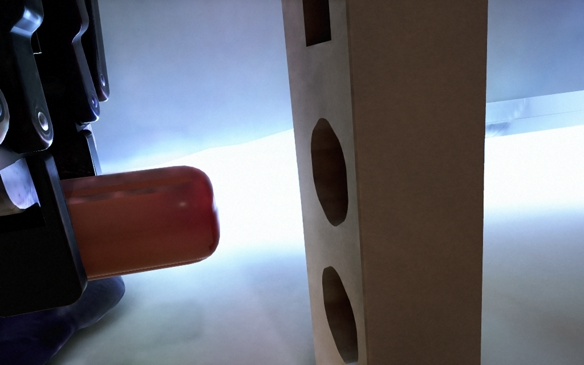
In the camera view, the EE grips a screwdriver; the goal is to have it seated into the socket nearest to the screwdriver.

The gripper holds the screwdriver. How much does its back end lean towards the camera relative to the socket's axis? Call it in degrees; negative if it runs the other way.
-3.2
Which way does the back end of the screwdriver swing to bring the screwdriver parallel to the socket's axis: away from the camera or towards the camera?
Towards
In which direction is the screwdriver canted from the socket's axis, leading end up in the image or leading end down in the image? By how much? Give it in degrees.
Down, 1.2°
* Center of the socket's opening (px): [327, 172]
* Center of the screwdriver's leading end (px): [219, 209]
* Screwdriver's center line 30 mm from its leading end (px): [113, 225]
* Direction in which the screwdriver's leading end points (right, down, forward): [0.98, -0.14, 0.16]
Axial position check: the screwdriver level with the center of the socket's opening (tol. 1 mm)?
No
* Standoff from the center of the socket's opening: 34.4 mm
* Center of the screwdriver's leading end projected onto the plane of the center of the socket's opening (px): [328, 191]
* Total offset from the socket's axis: 6.1 mm
